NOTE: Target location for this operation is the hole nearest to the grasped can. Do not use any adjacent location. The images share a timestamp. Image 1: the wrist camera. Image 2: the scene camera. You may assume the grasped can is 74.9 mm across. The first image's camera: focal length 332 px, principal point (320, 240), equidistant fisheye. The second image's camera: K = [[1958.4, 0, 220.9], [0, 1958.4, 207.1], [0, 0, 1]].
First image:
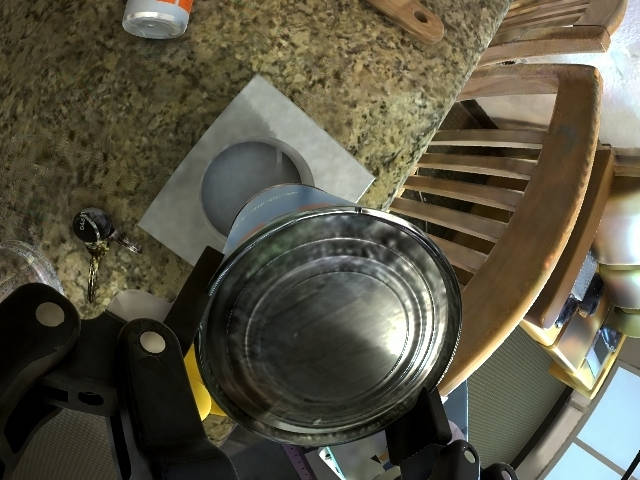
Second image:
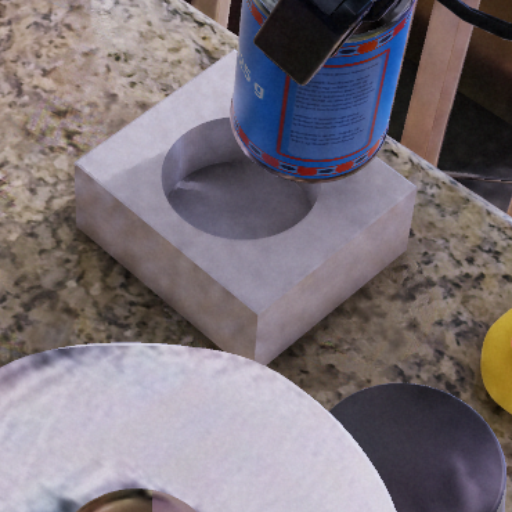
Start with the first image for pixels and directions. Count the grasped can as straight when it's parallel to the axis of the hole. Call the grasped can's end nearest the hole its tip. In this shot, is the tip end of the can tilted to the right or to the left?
It's tilted to the right.
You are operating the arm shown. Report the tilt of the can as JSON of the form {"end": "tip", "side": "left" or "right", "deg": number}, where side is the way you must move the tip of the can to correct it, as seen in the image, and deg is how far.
{"end": "tip", "side": "left", "deg": 7}
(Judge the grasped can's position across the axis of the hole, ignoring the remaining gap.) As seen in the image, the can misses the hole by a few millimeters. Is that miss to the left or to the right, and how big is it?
To the right, 15.4 mm
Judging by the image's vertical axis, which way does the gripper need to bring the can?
Up
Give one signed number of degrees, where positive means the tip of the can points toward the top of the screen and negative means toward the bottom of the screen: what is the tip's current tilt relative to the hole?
2
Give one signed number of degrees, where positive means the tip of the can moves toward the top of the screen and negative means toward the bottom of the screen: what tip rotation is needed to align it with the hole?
-2
